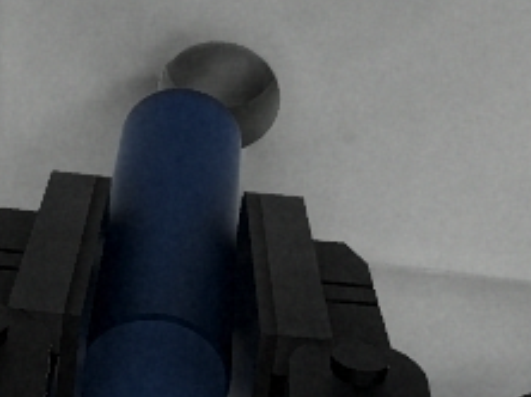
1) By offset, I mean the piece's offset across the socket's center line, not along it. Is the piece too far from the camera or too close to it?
Too far from the camera, by 2.5 mm.
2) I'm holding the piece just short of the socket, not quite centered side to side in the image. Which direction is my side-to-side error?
Leftward.
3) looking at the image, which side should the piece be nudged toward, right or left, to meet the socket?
right
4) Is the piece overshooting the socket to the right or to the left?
left
